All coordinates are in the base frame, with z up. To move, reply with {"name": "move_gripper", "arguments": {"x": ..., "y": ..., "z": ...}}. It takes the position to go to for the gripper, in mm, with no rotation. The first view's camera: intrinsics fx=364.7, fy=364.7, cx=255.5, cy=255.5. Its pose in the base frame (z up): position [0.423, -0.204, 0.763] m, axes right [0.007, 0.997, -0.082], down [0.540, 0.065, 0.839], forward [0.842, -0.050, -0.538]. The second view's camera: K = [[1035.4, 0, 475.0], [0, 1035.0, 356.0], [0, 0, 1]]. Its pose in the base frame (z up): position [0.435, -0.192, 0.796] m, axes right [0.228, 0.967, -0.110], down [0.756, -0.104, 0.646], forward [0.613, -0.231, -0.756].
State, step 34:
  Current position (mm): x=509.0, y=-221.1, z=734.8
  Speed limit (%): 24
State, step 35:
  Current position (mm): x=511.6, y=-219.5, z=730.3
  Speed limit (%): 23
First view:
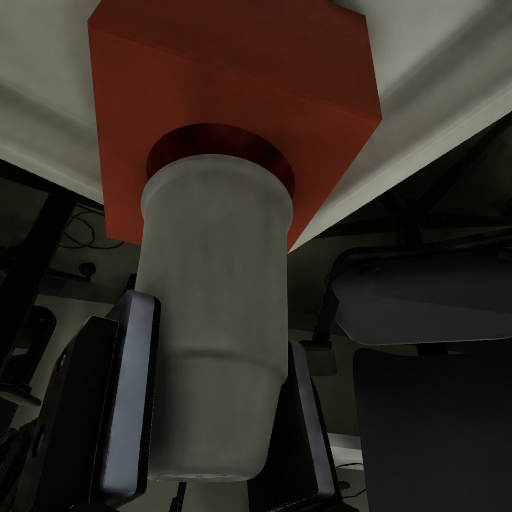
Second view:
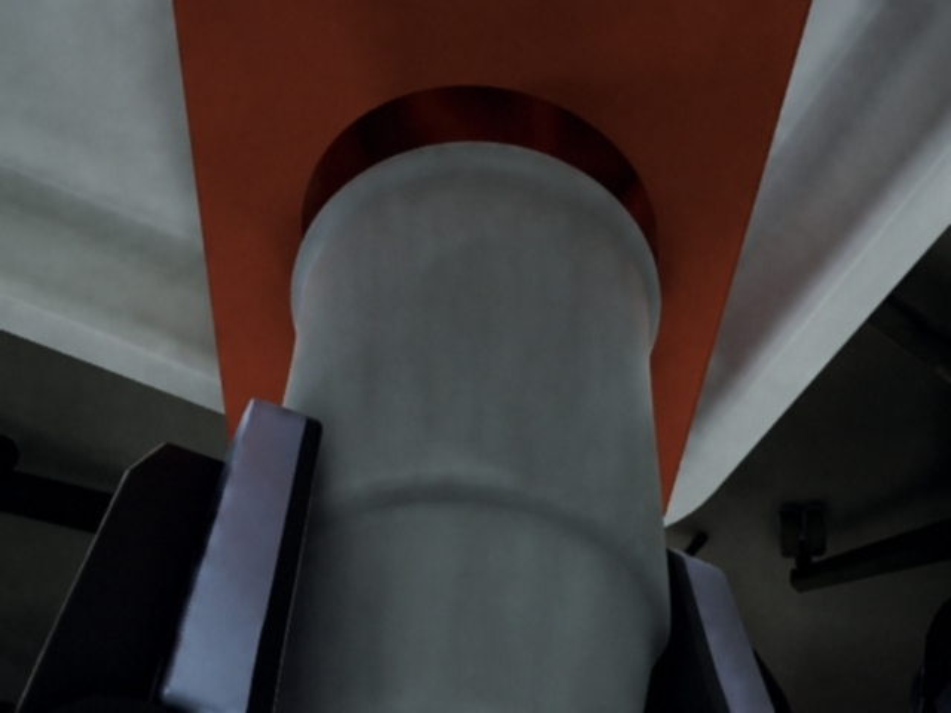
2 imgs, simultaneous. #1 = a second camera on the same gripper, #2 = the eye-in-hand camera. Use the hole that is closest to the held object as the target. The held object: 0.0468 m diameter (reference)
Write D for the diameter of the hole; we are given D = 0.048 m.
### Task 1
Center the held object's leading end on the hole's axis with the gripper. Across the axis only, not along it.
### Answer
{"name": "move_gripper", "arguments": {"x": 509.4, "y": -219.8, "z": 730.3}}
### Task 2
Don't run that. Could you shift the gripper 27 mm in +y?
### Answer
{"name": "move_gripper", "arguments": {"x": 511.6, "y": -192.5, "z": 730.3}}
